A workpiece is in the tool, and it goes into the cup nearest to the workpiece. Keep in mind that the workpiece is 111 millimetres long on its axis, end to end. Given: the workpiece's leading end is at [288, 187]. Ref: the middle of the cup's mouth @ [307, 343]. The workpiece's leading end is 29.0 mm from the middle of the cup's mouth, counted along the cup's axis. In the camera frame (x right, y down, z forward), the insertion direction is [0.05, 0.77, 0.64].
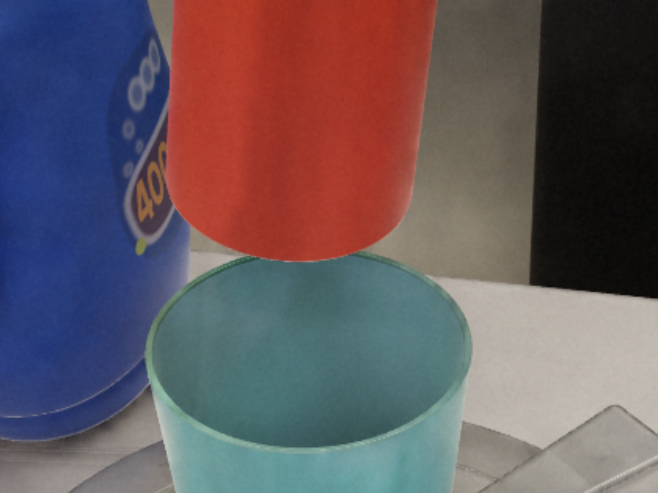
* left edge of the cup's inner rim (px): [151, 349]
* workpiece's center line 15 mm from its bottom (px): [296, 100]
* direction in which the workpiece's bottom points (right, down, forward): [-0.06, 0.73, 0.68]
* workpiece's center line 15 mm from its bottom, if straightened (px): [284, 96]
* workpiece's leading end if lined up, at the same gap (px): [302, 184]
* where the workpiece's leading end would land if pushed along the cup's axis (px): [295, 345]

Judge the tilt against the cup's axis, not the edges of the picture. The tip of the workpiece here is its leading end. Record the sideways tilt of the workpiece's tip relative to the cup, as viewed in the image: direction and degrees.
Left, 6°

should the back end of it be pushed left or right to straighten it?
left

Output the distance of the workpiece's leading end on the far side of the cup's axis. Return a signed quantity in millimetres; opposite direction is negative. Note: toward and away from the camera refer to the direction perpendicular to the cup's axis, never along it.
-0.4

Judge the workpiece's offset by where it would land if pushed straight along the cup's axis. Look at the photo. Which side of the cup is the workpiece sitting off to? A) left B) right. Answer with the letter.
A

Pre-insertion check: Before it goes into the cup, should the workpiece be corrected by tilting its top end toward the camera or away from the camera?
Its top end should be tilted 3° away from the camera.

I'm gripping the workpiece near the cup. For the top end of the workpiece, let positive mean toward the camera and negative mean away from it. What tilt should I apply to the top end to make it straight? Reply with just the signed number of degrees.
-3
